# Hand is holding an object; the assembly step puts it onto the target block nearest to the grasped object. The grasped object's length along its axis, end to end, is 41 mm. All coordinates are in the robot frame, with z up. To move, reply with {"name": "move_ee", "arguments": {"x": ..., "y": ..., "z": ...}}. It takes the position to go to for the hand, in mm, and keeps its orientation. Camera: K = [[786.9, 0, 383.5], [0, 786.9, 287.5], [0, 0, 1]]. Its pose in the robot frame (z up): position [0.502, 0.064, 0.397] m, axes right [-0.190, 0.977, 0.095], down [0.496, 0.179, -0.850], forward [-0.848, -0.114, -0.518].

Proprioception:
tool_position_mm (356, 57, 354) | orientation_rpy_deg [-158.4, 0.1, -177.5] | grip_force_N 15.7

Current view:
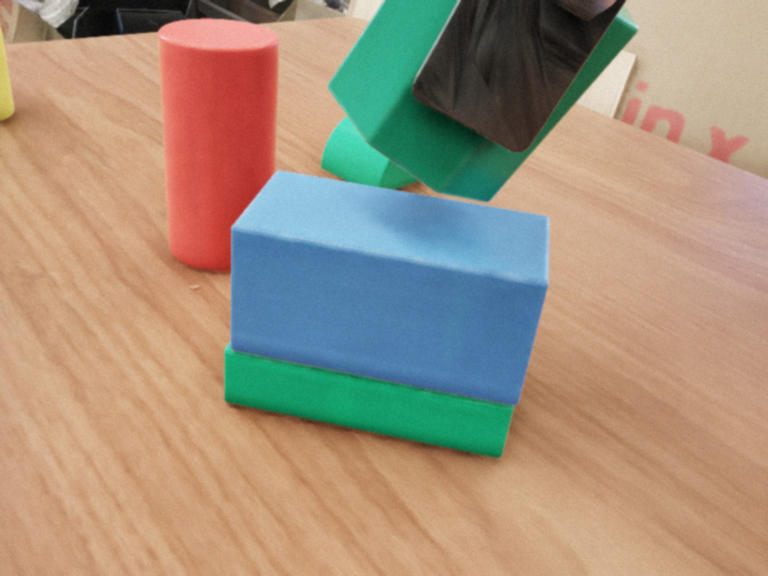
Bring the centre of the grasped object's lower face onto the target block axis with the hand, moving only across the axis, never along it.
{"name": "move_ee", "arguments": {"x": 363, "y": 57, "z": 354}}
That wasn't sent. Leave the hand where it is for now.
{"name": "move_ee", "arguments": {"x": 356, "y": 57, "z": 354}}
